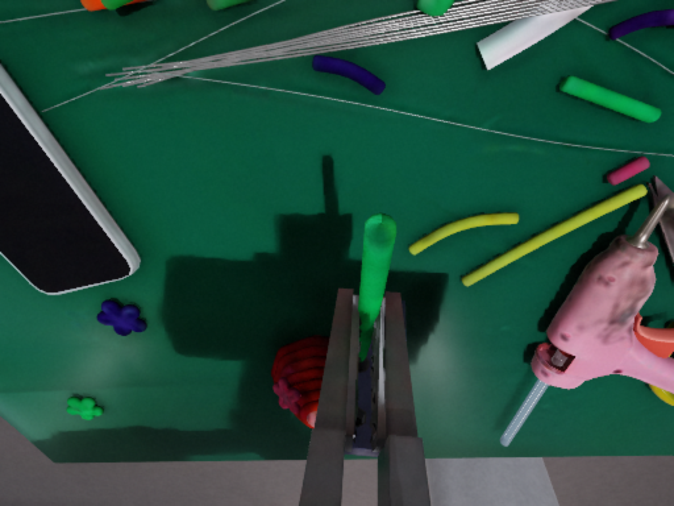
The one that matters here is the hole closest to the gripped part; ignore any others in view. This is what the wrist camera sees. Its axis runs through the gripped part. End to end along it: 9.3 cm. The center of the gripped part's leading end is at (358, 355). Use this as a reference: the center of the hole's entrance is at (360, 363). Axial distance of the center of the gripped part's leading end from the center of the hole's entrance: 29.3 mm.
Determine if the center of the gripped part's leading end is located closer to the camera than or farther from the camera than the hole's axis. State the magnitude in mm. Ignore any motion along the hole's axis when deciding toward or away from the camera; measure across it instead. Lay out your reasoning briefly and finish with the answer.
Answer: Leading end at (358, 355), hole at (360, 363)
Gap along the axis ≈ 29.3 mm
Pushed straight in, it lands at (354, 374)
Its miss has a component of 12.4 px closer to the camera
Scale that way ≈ 2.12 px/mm
Offset = 12.4 / 2.12 = 5.8 mm
=> Closer, 5.8 mm
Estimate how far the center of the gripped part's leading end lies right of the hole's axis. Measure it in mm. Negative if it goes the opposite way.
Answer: -1.5
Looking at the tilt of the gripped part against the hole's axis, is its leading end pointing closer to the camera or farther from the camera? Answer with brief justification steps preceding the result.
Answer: If it were straight, the gripped part would be seen about 17° from end-on
It's seen about 15° from end-on
Its tail end leans 17 - 15 = 2° closer to the camera, so its leading end points farther from the camera
=> Farther
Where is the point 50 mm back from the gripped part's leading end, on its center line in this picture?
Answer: (366, 308)
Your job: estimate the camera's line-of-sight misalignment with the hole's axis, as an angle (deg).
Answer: 16°
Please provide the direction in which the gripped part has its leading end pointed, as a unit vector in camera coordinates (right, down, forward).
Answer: [0.00, 0.51, 0.86]
